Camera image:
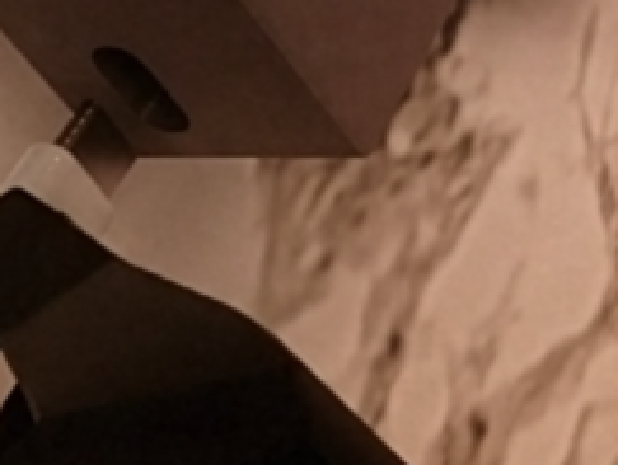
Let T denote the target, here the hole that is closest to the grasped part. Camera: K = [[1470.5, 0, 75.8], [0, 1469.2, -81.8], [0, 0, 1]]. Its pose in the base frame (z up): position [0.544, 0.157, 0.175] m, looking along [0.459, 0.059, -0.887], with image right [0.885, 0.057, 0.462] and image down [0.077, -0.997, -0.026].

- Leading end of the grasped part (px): [110, 129]
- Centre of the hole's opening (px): [140, 90]
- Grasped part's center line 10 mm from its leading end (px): [59, 204]
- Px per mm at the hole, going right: 10.7
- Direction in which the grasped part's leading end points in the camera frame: [0.50, -0.62, 0.61]
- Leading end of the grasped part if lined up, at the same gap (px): [132, 101]
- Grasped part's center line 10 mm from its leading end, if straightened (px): [57, 208]
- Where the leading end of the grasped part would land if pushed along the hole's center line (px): [118, 118]

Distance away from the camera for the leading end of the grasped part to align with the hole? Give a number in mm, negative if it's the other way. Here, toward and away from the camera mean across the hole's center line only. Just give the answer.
-8

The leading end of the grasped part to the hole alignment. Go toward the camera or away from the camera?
Toward

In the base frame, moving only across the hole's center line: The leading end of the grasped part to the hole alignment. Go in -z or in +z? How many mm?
+z, 7 mm

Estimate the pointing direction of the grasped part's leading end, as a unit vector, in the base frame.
[0.67, 0.68, -0.29]

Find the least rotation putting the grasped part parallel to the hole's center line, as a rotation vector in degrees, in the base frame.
[4, -3, 3]

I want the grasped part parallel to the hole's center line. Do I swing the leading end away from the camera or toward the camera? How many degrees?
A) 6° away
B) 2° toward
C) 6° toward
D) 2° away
C
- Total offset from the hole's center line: 8 mm
